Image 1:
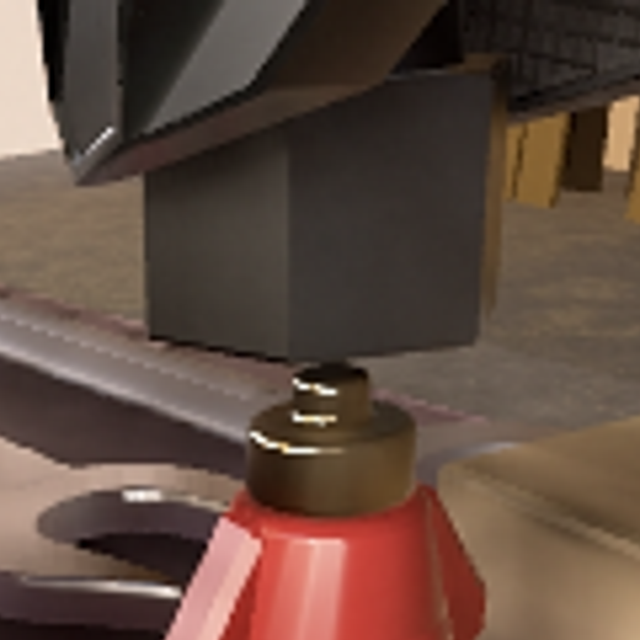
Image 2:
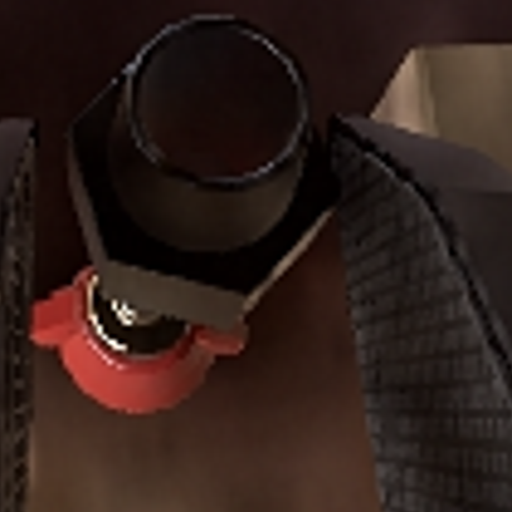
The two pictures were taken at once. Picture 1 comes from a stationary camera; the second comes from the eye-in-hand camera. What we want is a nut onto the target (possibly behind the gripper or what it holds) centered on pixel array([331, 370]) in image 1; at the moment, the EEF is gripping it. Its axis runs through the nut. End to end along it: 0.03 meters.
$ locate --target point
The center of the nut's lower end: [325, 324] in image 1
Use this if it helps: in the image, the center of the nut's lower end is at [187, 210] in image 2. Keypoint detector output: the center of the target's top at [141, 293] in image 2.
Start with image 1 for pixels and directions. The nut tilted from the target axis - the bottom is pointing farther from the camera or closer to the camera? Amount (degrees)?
2 degrees closer
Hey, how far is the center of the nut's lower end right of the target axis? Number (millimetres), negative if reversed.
-0.4
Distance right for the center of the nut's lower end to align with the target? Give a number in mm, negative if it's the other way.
0.4
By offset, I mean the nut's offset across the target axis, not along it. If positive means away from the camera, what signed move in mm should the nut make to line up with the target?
-9.5 mm
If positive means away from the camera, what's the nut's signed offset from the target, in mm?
+9.5 mm
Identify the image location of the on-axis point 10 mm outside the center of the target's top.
[333, 205]
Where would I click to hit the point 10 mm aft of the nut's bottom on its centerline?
[327, 167]
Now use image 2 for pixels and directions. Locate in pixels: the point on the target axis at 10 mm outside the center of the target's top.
[143, 271]
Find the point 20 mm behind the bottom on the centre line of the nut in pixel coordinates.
[206, 143]
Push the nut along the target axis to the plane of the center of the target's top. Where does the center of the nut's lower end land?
[187, 212]
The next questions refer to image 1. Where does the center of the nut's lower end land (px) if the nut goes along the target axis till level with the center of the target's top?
[325, 333]
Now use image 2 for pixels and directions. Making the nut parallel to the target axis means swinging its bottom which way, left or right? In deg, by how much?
1 degree right
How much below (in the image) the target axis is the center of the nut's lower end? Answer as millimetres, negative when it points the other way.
-8.0
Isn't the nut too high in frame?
Yes
